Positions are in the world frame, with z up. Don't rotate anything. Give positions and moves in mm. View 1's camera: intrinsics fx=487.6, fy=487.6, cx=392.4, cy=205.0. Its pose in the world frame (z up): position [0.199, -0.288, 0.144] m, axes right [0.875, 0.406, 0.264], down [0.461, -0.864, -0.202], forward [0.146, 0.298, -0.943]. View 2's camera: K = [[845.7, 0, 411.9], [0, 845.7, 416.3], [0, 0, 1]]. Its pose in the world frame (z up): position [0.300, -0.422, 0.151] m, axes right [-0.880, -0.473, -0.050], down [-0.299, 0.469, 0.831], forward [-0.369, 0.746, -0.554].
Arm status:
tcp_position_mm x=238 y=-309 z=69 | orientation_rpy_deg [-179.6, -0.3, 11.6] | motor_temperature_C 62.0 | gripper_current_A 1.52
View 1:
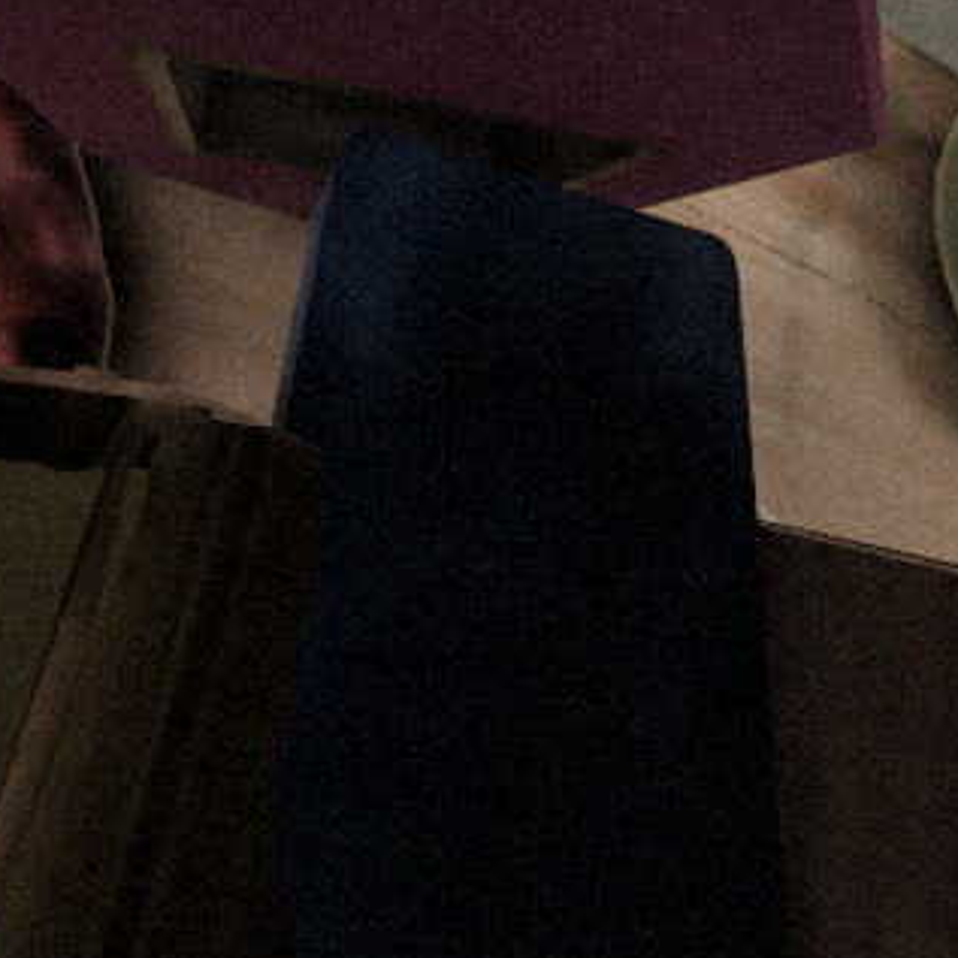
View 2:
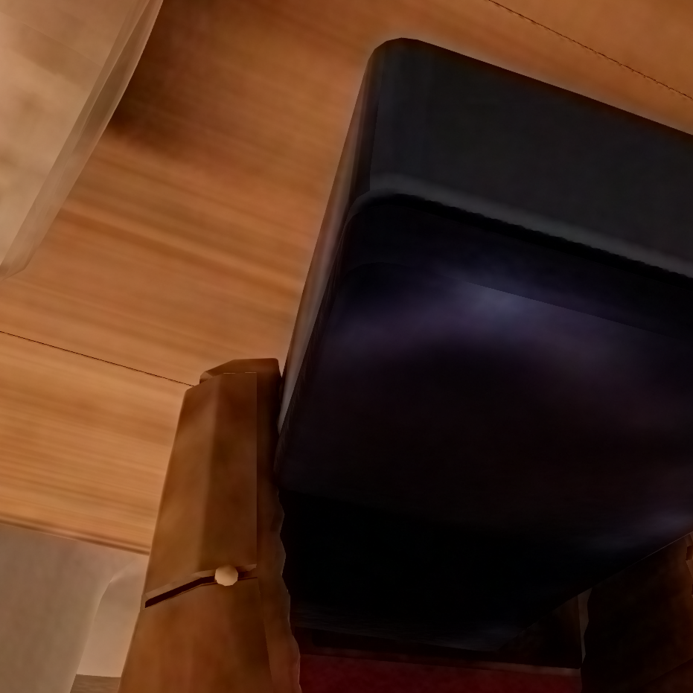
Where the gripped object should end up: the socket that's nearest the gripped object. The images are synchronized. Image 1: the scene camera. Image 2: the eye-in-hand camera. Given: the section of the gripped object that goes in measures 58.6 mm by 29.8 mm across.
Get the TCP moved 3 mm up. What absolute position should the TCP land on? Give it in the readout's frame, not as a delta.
x=238 y=-309 z=72
